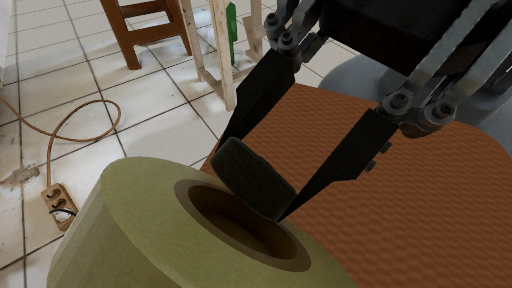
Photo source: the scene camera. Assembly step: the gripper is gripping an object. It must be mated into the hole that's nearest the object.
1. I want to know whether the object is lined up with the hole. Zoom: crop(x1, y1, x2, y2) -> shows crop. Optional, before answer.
crop(150, 68, 370, 288)
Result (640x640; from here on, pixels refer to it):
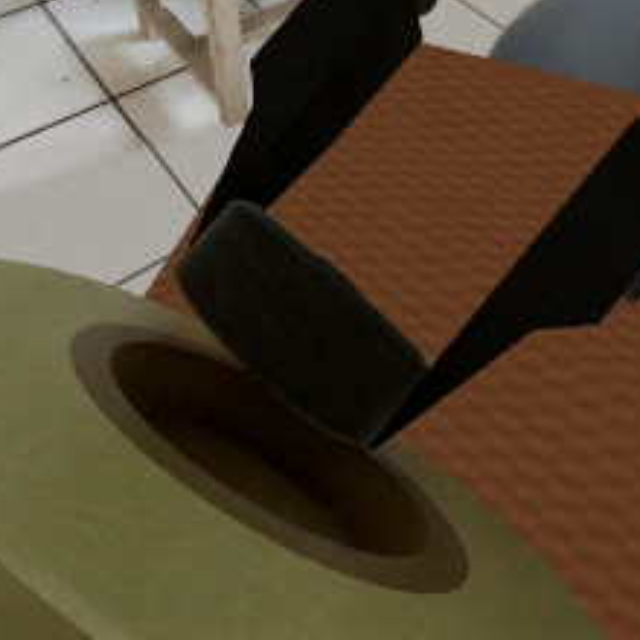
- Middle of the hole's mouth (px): (272, 431)
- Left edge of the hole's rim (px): (123, 343)
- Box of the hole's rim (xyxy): [110, 340, 431, 557]
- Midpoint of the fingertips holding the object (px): (272, 355)
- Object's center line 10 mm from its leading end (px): (302, 315)
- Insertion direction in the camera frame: [-0.49, 0.87, -0.05]
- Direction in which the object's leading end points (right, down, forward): [-0.66, 0.74, -0.07]
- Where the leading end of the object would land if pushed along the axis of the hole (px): (250, 382)
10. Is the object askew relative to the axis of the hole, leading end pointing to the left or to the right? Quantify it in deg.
12 deg left
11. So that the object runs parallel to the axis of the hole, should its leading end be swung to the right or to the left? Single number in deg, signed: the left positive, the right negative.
-12
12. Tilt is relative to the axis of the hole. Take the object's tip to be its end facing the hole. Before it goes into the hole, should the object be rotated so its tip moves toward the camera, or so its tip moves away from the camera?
It should be rotated so its tip moves away from the camera.
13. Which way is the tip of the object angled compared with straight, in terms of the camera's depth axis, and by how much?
Toward the camera, 2°
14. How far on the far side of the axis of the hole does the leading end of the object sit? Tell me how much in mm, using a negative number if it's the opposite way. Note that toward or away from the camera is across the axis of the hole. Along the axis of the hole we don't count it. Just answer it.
17.1
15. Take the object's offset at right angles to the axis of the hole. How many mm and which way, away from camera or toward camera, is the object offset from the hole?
17.1 mm away from the camera.
